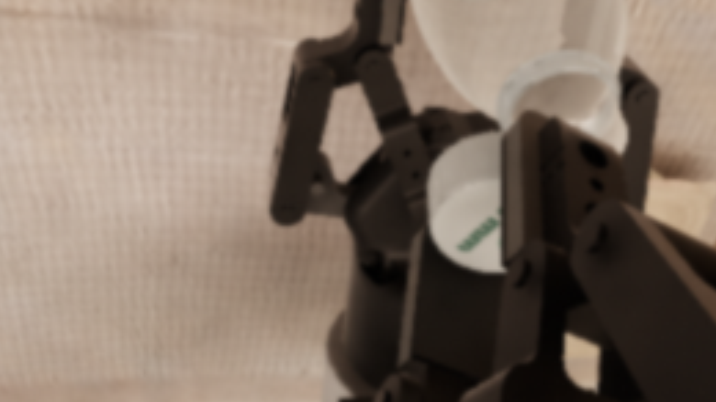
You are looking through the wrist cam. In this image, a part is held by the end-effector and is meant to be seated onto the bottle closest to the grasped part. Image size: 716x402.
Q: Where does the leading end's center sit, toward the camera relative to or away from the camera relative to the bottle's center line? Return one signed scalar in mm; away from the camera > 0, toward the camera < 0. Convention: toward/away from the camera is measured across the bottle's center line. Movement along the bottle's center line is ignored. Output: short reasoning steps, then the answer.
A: Leading end at [499, 183], bottle at [575, 146]
Gap along the axis ≈ 19.1 mm
Pushed straight on, it lands at [484, 124]
Its miss has a component of 48.6 px toward the camera
Scale that way ≈ 2.99 px/mm
Offset = 48.6 / 2.99 = 16.3 mm
Answer: -16.3

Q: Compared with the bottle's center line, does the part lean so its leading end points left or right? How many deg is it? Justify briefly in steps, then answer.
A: Leading end at [499, 183]
10 mm back along its center line: [502, 217]
If it were straight, that would be at [509, 217]
The difference has a component of 6.6 px left
At about 4.84 px/mm, that's 6.6 / 4.84 = 1.4 mm
Its rear end leans asin(1.4 / 10) = 8° that way, so its leading end points right
Answer: right, 8 degrees

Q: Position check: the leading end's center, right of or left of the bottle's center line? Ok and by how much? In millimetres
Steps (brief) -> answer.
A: Leading end at [499, 183], bottle at [575, 146]
Gap along the axis ≈ 19.1 mm
Pushed straight on, it lands at [484, 124]
Its miss has a component of 80.0 px left
Scale that way ≈ 4.28 px/mm
Offset = 80.0 / 4.28 = 18.7 mm
Answer: left, 18.7 mm

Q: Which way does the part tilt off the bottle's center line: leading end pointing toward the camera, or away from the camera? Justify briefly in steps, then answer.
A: Leading end at [499, 183]
10 mm back along its center line: [502, 217]
If it were straight, that would be at [509, 217]
The difference has a component of 1.7 px toward the camera
At about 3.13 px/mm, that's 1.7 / 3.13 = 0.5 mm
Its rear end leans asin(0.5 / 10) = 3° that way, so its leading end points away from the camera
Answer: away

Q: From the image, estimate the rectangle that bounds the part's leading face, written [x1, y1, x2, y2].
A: [428, 129, 572, 230]

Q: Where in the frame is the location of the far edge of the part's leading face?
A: [516, 229]

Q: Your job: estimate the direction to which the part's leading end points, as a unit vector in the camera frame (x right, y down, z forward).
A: [0.01, -0.72, 0.70]

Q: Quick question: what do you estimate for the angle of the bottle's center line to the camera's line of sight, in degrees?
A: 47 degrees

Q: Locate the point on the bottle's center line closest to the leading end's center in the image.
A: [596, 204]
